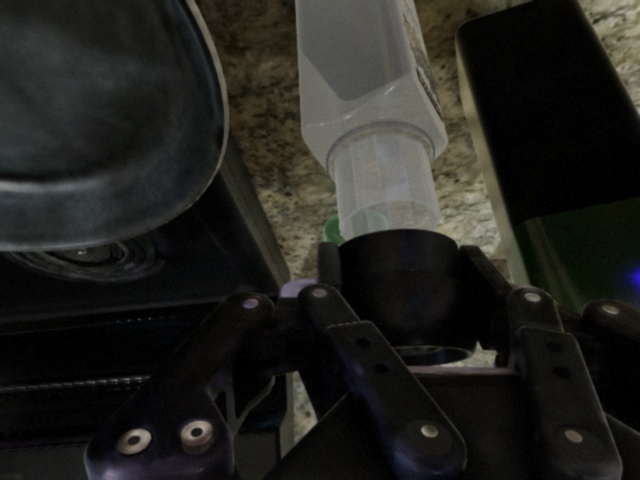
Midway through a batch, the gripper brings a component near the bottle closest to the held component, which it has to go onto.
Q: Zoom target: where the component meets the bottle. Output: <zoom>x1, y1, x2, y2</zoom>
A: <zoom>280, 140, 540, 400</zoom>
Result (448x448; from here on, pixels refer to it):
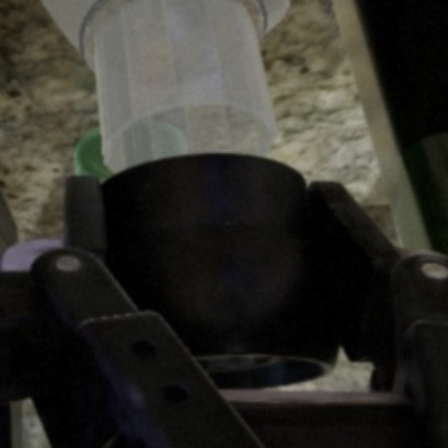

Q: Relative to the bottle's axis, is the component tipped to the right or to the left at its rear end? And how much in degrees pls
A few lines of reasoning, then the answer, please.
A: Leading end at [197, 197]
30 mm back along its center line: [208, 331]
If it were straight, that would be at [216, 328]
The difference has a component of 8.8 px to the left
At about 4.92 px/mm, that's 8.8 / 4.92 = 1.8 mm
Its rear end leans asin(1.8 / 30) = 3° that way, so its leading end points to the right
Final answer: 3° left

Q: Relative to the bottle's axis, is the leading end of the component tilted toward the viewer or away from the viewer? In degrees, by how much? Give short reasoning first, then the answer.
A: Leading end at [197, 197]
30 mm back along its center line: [208, 331]
If it were straight, that would be at [216, 328]
The difference has a component of 3.1 px away from the viewer
At about 1.4 px/mm, that's 3.1 / 1.4 = 2.2 mm
Its rear end leans asin(2.2 / 30) = 4° that way, so its leading end points toward the viewer
Final answer: 4° toward

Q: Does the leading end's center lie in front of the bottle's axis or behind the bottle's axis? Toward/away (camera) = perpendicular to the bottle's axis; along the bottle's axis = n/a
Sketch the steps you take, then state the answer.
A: Leading end at [197, 197], bottle at [188, 148]
Gap along the axis ≈ 15.3 mm
Pushed straight on, it lands at [188, 138]
Its miss has a component of 10.3 px toward the viewer
Scale that way ≈ 2.11 px/mm
Offset = 10.3 / 2.11 = 4.9 mm
Final answer: In front

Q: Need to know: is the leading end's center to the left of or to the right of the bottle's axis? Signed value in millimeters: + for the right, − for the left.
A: 0.4
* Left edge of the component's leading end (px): [92, 206]
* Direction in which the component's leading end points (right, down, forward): [-0.01, -0.91, 0.40]
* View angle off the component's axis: 68°
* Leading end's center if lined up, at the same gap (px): [197, 206]
